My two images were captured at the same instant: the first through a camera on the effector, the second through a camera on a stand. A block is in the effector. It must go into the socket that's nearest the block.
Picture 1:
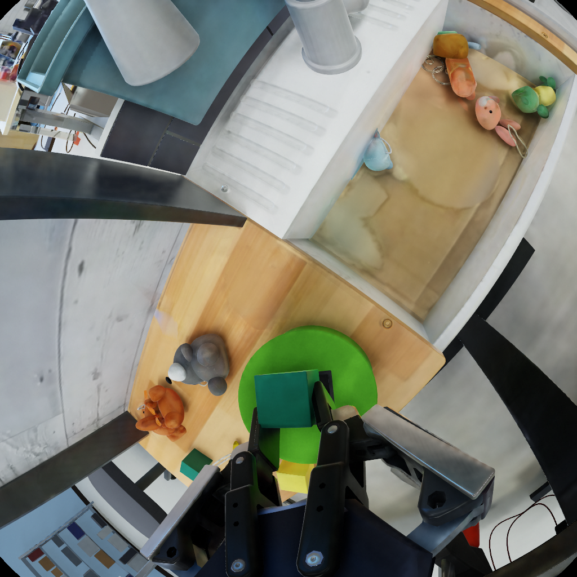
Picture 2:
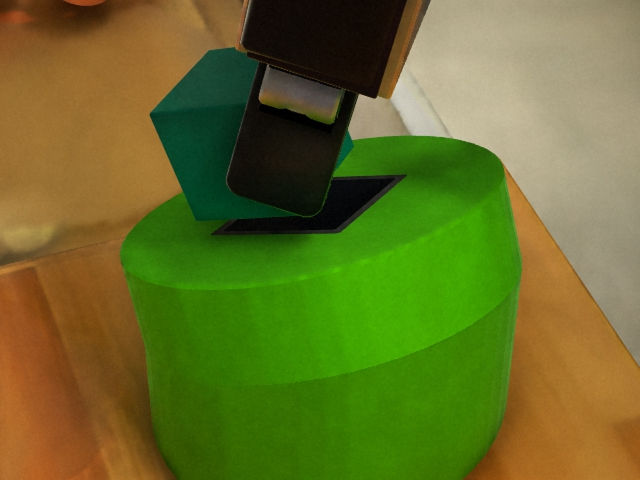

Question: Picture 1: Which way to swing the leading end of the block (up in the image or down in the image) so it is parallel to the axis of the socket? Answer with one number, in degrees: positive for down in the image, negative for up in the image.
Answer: -1
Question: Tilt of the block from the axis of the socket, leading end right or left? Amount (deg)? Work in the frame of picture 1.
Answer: Right, 11°
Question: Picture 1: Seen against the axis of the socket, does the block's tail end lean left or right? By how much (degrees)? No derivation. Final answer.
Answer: Left, 11°
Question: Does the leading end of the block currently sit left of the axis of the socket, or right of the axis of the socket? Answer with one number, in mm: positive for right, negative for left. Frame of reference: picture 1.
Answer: -5
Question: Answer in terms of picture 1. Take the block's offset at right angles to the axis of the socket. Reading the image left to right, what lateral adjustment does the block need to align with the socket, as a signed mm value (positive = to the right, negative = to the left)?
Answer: +5 mm
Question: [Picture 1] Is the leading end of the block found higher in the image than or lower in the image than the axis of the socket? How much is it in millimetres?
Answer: Higher, 4 mm
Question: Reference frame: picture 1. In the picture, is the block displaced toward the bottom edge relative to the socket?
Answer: No
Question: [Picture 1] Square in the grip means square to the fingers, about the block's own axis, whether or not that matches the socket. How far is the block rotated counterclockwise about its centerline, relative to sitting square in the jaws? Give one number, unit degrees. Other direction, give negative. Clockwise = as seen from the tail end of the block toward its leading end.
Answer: -18
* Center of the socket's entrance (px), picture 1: [306, 399]
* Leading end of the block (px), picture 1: [297, 394]
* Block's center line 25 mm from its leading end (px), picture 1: [284, 400]
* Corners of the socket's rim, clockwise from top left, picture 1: [280, 378], [328, 373], [332, 419], [285, 423]
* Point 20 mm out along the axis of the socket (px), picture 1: [304, 405]
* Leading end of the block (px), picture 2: [275, 184]
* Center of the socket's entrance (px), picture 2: [309, 204]
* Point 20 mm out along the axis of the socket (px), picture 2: [290, 123]
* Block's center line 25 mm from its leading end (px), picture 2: [237, 90]
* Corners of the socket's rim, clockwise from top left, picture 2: [222, 231], [286, 181], [396, 178], [335, 229]
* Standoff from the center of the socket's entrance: 7 mm
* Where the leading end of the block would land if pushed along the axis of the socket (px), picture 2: [282, 212]
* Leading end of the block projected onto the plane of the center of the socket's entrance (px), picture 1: [298, 392]
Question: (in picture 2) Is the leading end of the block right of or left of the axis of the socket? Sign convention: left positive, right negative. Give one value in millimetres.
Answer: 7
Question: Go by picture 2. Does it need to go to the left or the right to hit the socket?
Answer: right
